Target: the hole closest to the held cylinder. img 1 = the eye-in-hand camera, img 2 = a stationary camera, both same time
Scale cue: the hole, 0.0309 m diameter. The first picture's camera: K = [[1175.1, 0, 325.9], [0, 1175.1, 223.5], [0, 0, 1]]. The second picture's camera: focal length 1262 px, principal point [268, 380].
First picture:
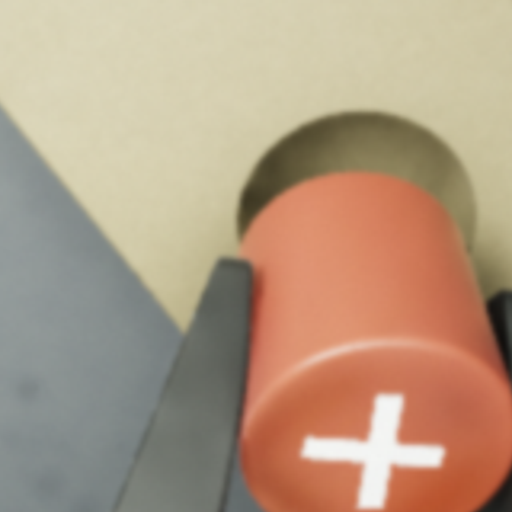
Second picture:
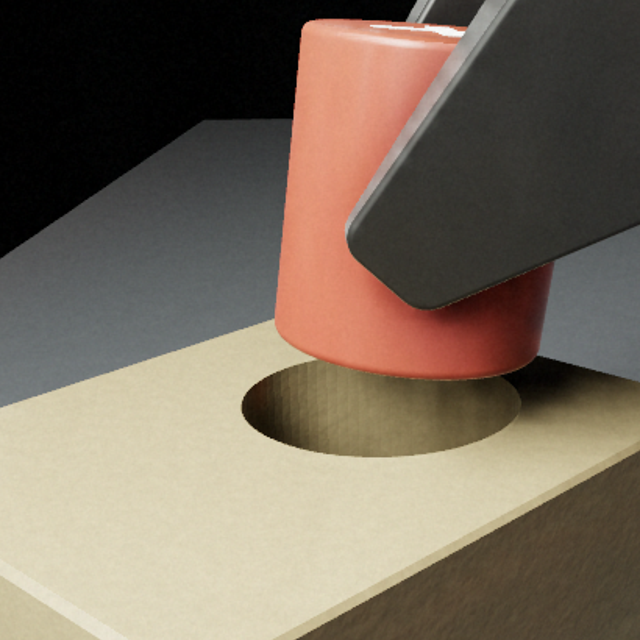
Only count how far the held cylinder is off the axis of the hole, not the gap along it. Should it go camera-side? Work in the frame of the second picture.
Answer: No.

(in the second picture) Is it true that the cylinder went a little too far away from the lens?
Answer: No

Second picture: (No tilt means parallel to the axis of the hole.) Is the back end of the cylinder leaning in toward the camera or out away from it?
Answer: away

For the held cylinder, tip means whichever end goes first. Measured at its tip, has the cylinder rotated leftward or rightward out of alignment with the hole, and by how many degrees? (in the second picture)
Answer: Leftward, 7°

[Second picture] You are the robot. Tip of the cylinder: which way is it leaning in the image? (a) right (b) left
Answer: b

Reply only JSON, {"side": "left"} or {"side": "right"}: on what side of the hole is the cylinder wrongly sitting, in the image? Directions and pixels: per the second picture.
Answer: {"side": "right"}
